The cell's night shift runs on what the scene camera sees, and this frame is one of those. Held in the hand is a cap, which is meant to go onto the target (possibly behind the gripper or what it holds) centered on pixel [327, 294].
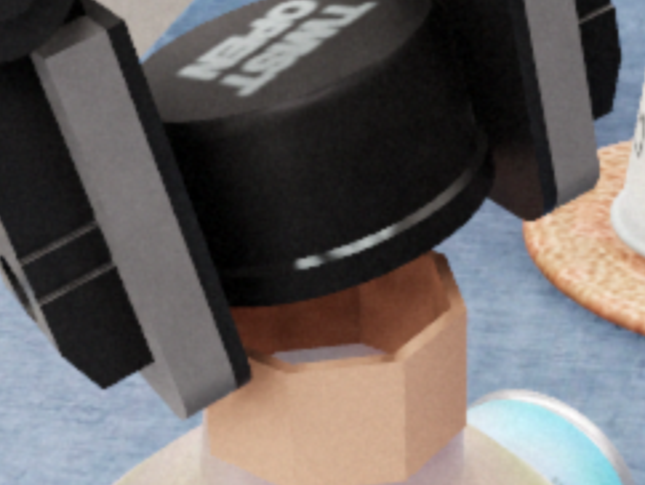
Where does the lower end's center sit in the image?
(325, 210)
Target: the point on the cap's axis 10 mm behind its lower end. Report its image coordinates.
(292, 116)
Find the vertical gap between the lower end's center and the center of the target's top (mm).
9.3 mm
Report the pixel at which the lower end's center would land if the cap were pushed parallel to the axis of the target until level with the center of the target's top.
(329, 294)
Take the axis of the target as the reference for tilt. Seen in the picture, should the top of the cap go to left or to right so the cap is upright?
right
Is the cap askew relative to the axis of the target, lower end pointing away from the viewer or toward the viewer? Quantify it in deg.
Toward, 3 degrees
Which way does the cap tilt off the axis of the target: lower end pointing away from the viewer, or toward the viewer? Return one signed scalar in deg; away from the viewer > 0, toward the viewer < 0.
-3
